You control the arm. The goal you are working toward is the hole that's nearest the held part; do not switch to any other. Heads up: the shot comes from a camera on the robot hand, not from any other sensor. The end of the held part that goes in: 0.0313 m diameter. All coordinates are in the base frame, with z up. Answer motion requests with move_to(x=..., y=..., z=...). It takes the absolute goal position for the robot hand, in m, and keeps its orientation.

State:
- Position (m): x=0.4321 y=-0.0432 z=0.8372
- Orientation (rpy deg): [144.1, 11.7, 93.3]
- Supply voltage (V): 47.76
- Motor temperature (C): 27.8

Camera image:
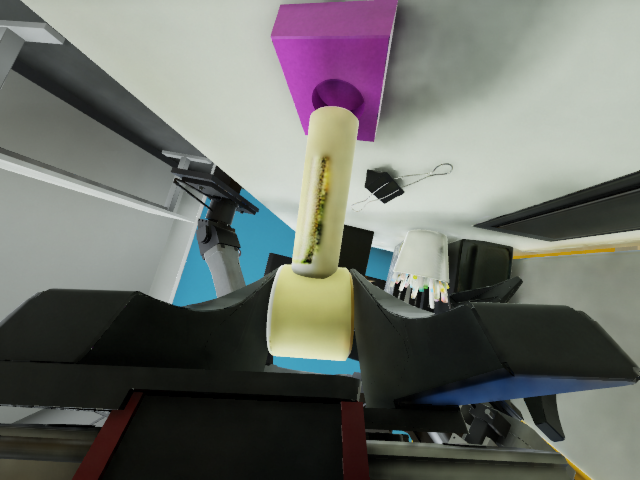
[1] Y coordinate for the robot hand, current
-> -0.0432 m
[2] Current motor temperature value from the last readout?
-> 27.8 C
